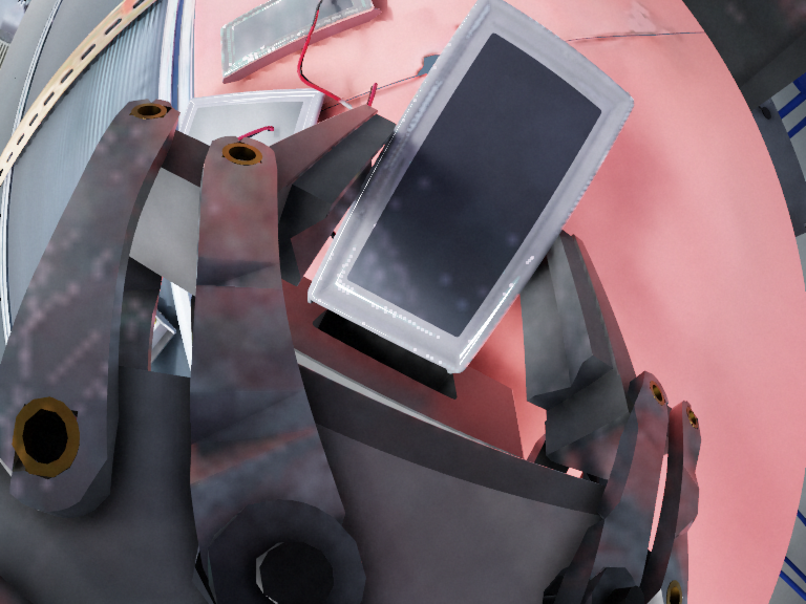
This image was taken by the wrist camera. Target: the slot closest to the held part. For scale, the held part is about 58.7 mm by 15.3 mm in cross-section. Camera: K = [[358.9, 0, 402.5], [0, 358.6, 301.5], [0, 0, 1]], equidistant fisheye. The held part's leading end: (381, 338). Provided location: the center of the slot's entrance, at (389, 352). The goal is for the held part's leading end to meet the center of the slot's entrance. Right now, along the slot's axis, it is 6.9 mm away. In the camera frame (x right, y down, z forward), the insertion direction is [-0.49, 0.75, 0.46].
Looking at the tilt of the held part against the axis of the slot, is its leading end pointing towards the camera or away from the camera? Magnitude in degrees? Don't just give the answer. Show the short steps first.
If it were straight, the held part would be seen about 56° from end-on
It's seen about 64° from end-on
Its back end leans 64 - 56 = 8° away from the camera, so its leading end points towards the camera
=> towards, 8 degrees
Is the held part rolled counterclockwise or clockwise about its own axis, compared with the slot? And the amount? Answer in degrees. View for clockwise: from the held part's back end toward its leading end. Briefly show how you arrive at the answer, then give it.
Across its leading end, its midline runs from (308, 300) to (449, 372)
Matched to the slot, that would run from (309, 299) to (450, 374)
So it's rolled about 3° counterclockwise
=> counterclockwise, 3 degrees
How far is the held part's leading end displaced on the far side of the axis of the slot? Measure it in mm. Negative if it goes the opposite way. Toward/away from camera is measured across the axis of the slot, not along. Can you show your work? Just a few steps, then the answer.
Leading end at (381, 338), slot at (389, 352)
Gap along the axis ≈ 6.9 mm
Pushed straight in, it lands at (372, 352)
Its miss has a component of 9.4 px towards the camera
Scale that way ≈ 1.62 px/mm
Offset = 9.4 / 1.62 = 5.8 mm
=> -5.8
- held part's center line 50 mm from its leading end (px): (460, 211)
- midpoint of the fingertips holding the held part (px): (465, 193)
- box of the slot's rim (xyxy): [312, 308, 455, 399]
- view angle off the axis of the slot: 55 degrees
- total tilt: 8 degrees
